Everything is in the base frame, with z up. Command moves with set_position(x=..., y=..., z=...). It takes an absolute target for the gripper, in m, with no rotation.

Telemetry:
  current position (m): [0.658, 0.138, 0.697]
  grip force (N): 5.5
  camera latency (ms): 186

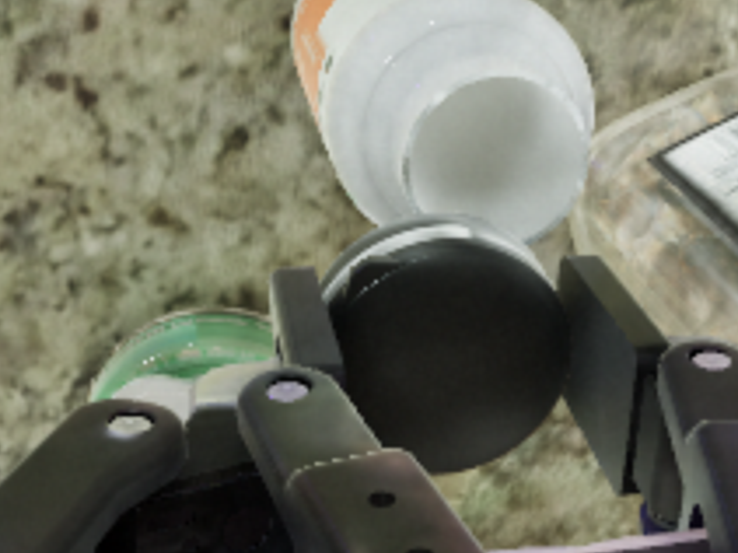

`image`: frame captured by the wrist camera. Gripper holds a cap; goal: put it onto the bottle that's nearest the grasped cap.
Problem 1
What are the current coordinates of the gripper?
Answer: [0.658, 0.138, 0.697]
